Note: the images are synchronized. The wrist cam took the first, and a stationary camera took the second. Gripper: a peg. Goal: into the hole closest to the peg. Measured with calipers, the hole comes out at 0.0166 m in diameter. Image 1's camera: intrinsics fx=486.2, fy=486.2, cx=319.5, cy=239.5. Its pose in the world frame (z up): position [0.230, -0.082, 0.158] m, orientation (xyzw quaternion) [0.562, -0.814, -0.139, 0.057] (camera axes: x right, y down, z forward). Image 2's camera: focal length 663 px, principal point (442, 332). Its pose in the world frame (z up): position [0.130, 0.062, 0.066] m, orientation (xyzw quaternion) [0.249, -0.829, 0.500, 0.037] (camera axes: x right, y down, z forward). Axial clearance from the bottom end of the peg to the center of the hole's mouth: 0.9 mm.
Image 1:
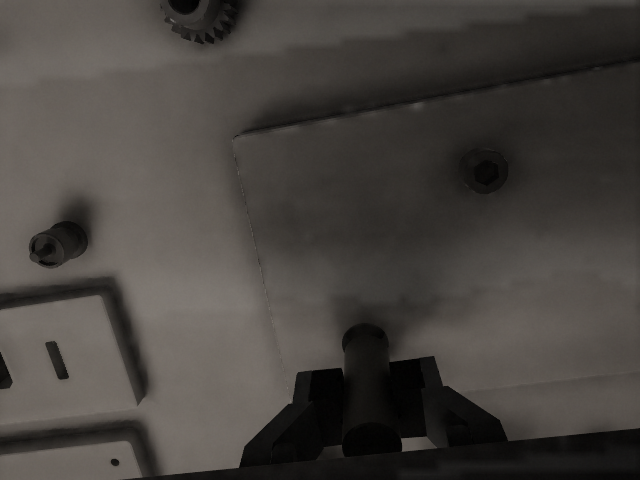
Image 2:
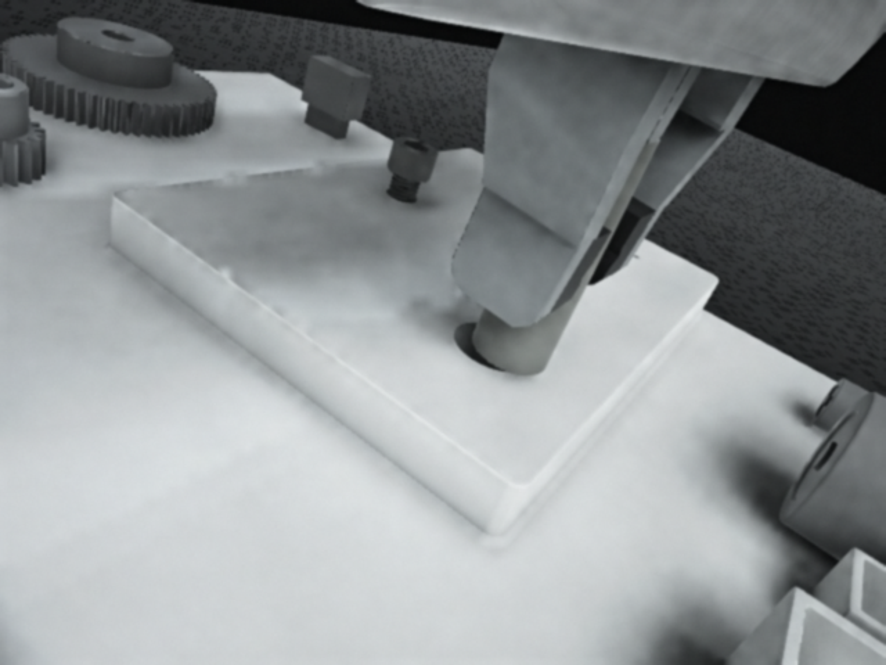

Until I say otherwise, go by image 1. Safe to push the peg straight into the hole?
No. Shift the peg 3.6 mm toward the viewer. Then guide it straight in.
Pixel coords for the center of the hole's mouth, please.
(365, 344)
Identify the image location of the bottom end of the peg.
(366, 354)
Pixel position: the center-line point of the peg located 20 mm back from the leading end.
(368, 386)
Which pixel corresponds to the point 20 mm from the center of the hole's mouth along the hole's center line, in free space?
(366, 374)
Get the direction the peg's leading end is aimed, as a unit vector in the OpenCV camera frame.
[0.06, -0.30, 0.95]
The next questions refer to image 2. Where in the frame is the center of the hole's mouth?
(492, 345)
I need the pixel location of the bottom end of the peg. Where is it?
(508, 351)
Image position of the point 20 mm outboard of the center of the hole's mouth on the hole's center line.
(529, 262)
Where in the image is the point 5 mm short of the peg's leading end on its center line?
(517, 332)
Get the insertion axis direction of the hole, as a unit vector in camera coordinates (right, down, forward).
[-0.31, 0.81, 0.50]
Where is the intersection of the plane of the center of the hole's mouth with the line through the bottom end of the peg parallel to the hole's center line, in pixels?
(507, 355)
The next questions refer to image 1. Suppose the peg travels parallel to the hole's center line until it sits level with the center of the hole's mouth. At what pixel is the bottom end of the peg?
(366, 353)
